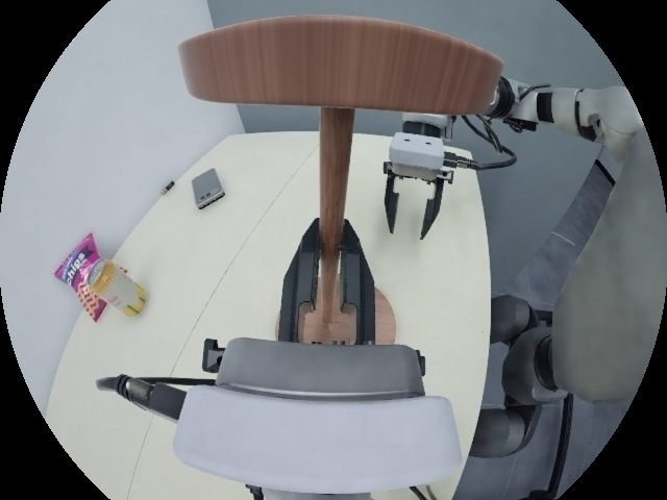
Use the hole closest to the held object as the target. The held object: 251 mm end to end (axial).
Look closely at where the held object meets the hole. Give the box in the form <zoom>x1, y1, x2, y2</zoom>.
<zoom>290, 250, 400, 360</zoom>
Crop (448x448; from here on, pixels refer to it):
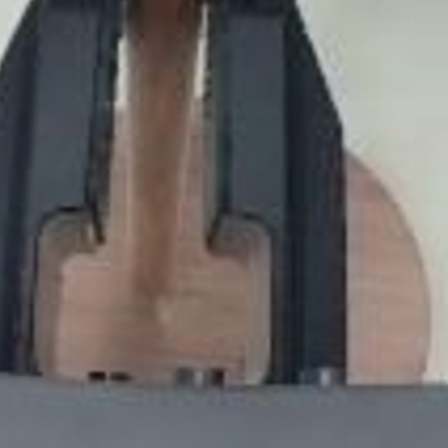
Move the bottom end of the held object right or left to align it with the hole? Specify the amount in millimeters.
right, 4.7 mm
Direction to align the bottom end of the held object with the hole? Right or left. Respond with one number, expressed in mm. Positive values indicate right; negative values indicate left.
4.7
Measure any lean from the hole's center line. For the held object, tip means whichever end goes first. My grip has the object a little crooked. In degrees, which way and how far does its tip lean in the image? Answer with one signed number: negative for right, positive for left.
7°
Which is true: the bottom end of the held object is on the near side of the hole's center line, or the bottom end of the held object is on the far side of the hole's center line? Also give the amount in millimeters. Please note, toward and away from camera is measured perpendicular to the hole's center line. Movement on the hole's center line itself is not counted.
far side, 5.0 mm
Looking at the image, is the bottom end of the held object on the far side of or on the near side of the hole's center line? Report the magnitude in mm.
far side, 5.0 mm
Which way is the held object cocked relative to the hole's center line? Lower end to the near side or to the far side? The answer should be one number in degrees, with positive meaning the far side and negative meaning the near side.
6
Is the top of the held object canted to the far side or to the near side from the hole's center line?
near side
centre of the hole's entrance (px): [179, 308]
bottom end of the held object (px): [151, 278]
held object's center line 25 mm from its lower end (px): [152, 250]
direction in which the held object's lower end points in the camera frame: [-0.04, 0.56, 0.83]
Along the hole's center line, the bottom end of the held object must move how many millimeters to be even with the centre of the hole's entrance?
Hard to tell at this size: roughly 8 to 37 mm. A closer look would help.
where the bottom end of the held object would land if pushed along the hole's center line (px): [158, 298]
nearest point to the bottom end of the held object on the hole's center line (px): [173, 289]
